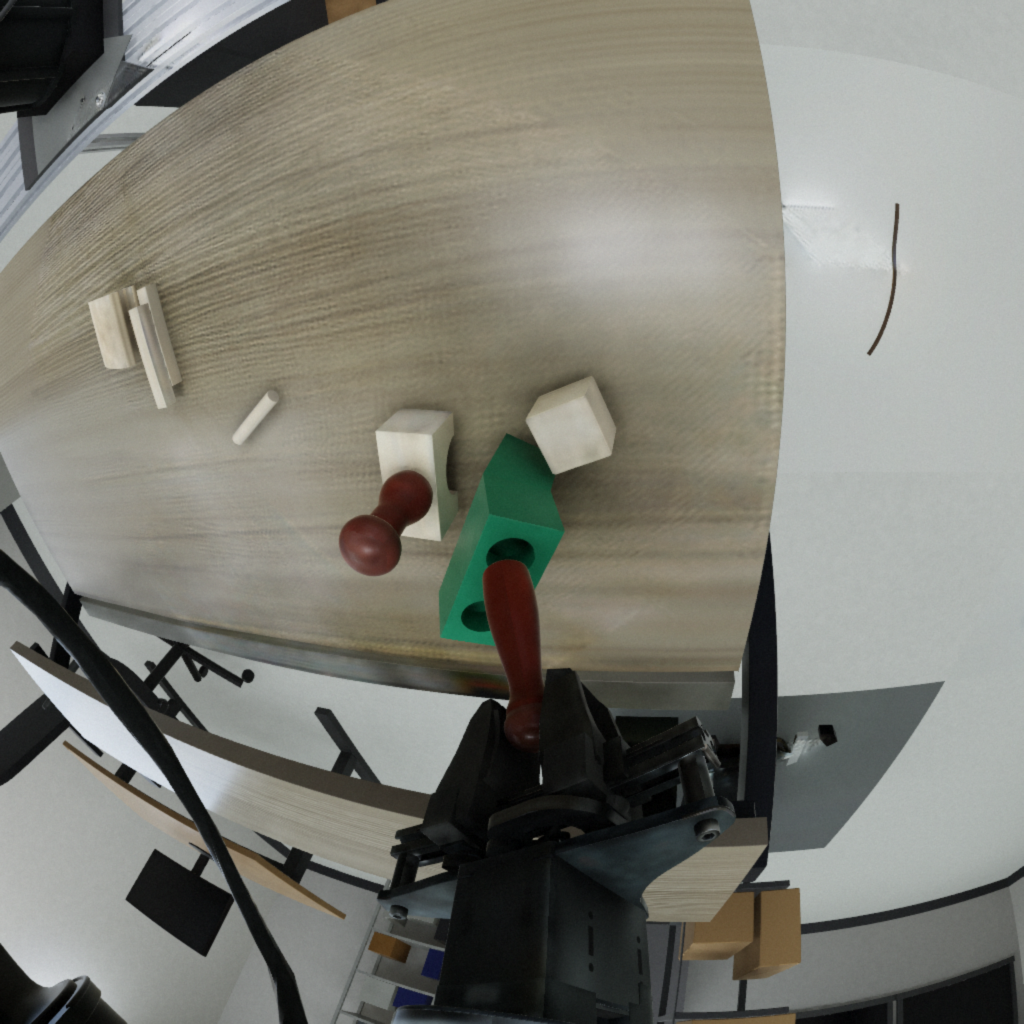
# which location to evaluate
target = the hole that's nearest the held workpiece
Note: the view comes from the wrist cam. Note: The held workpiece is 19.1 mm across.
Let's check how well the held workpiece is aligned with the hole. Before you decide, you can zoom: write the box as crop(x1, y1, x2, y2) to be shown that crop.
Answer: crop(380, 510, 620, 750)
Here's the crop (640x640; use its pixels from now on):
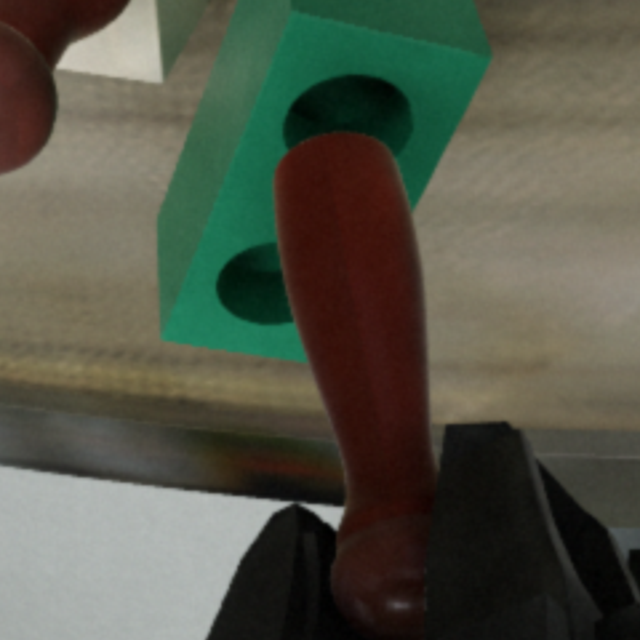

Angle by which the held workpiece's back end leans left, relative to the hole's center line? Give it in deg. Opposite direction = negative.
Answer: 0

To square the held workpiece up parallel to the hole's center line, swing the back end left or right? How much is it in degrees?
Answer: 0°

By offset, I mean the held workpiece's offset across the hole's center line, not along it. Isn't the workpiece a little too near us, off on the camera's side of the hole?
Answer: Yes

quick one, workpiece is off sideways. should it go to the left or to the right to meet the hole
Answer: to the right

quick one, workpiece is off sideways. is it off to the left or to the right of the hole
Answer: to the left

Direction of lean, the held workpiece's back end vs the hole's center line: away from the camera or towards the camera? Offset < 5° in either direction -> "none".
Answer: Away

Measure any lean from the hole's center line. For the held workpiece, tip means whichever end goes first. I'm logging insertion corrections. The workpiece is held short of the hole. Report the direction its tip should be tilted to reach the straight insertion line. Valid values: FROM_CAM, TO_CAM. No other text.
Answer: FROM_CAM
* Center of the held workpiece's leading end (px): (334, 171)
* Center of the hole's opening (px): (348, 127)
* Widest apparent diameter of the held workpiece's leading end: 125 px
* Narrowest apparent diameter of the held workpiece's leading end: 81 px
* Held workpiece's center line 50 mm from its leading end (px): (392, 477)
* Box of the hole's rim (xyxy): [283, 74, 413, 176]
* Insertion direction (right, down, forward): [-0.13, -0.57, 0.81]
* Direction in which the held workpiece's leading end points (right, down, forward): [-0.15, -0.66, 0.74]
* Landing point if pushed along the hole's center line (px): (325, 120)
